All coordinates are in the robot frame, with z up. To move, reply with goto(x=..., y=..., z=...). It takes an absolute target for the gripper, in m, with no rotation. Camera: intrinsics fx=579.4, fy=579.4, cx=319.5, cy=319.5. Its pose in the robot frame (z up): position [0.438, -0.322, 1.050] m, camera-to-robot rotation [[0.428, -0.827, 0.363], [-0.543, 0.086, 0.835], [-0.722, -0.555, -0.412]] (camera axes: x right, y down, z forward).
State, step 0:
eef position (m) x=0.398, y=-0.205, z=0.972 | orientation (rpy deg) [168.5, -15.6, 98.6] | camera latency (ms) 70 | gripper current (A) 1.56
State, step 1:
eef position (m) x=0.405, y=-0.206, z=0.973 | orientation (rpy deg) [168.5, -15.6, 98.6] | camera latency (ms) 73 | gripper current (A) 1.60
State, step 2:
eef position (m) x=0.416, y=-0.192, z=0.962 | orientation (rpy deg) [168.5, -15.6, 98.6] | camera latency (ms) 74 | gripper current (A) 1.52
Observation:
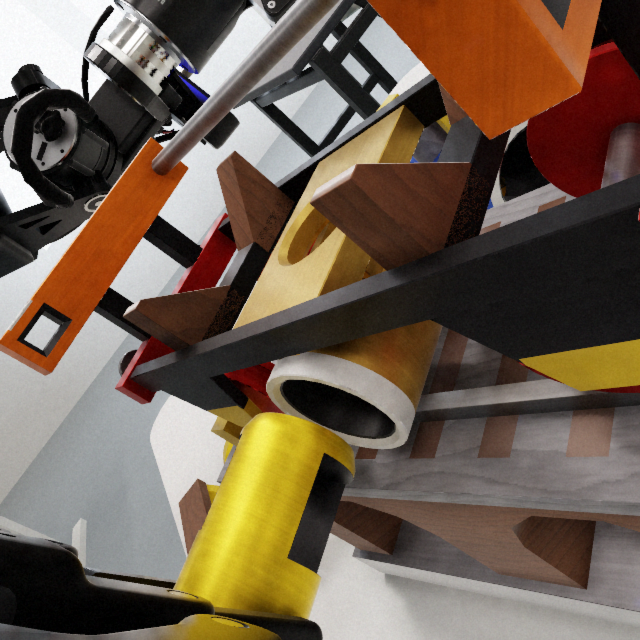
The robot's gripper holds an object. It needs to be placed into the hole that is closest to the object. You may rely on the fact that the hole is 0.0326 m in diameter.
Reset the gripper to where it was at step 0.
goto(x=0.398, y=-0.205, z=0.972)

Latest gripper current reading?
1.52 A

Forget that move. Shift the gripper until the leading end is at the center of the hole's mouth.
goto(x=0.425, y=-0.195, z=0.959)
